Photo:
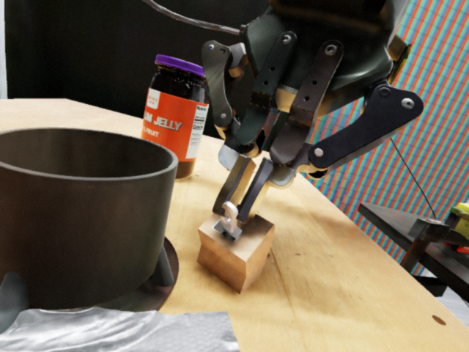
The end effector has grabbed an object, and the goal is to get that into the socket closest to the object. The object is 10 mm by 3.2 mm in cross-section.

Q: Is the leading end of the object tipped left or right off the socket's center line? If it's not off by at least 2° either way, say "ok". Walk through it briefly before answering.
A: Leading end at (228, 228)
20 mm back along its center line: (230, 209)
If it were straight, that would be at (226, 207)
The difference has a component of 3.6 px right
At about 1.85 px/mm, that's 3.6 / 1.85 = 1.9 mm
Its rear end leans asin(1.9 / 20) = 5° that way, so its leading end points left
=> Left

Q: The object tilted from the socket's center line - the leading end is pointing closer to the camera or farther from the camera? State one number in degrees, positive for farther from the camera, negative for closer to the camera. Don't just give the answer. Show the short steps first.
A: If it were straight, the object would be seen about 34° from end-on
It's seen about 31° from end-on
Its rear end leans 34 - 31 = 3° closer to the camera, so its leading end points farther from the camera
=> 3

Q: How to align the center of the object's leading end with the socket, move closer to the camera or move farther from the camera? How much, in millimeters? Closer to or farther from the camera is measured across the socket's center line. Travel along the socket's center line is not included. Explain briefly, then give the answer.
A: Leading end at (228, 228), socket at (227, 229)
Gap along the axis ≈ 0.5 mm
Pushed straight in, it lands at (228, 229)
Its miss has a component of 0.3 px closer to the camera
Scale that way ≈ 1.41 px/mm
Offset = 0.3 / 1.41 = 0.2 mm
=> Farther, 0.2 mm

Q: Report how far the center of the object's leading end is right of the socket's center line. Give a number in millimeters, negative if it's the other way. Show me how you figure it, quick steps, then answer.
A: Leading end at (228, 228), socket at (227, 229)
Gap along the axis ≈ 0.5 mm
Pushed straight in, it lands at (228, 229)
Its miss has a component of 0.7 px right
Scale that way ≈ 1.66 px/mm
Offset = 0.7 / 1.66 = 0.4 mm
=> 0.4

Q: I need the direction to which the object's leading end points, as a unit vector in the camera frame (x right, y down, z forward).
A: [-0.06, 0.69, 0.72]

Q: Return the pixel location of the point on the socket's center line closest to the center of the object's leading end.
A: (227, 228)
